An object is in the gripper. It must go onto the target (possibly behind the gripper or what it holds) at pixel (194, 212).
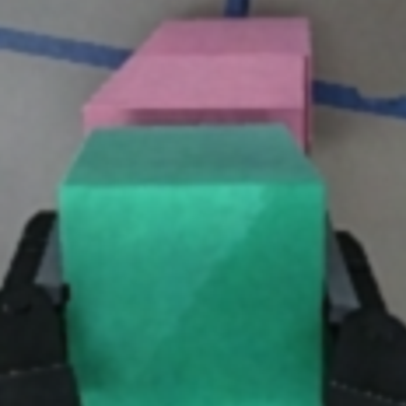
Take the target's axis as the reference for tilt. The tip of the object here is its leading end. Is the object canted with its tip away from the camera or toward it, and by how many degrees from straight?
Tip away from the camera, 9°

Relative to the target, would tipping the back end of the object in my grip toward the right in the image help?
No

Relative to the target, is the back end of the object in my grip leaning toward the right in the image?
Yes
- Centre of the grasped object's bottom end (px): (189, 221)
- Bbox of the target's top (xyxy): [81, 106, 305, 316]
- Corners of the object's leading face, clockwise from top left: (90, 126), (285, 123), (284, 313), (99, 315)
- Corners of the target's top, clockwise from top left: (81, 106), (305, 108), (303, 316), (98, 302)
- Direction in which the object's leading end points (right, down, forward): [0.04, -0.18, 0.98]
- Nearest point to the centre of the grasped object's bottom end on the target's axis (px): (188, 232)
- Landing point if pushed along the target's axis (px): (195, 203)
